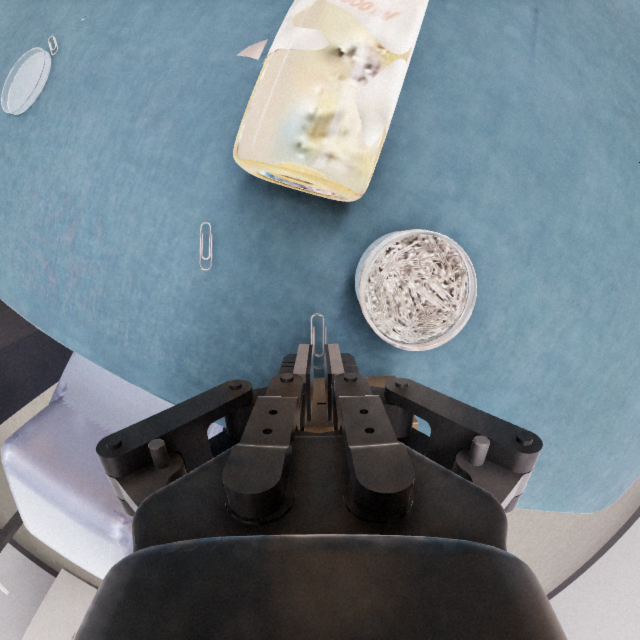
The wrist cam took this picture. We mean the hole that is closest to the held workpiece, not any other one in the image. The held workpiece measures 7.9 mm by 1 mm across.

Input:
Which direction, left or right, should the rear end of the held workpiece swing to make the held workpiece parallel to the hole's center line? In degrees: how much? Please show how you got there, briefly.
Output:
Leading end at [318, 368]
20 mm back along its center line: [318, 330]
If it were straight, that would be at [318, 331]
The difference has a component of 0.2 px right
At about 2.05 px/mm, that's 0.2 / 2.05 = 0.1 mm
Its rear end leans asin(0.1 / 20) = 0° that way
=> 0 degrees

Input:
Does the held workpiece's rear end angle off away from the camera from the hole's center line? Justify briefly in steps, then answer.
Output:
If it were straight, the held workpiece would be seen about 65° from end-on
It's seen about 70° from end-on
Its rear end leans 70 - 65 = 5° away from the camera, so its leading end points towards the camera
=> Yes
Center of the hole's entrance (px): [324, 403]
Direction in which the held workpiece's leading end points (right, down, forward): [0.01, 0.98, 0.20]
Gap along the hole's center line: 20.4 mm
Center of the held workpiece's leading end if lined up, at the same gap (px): [323, 369]
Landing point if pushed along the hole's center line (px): [319, 403]
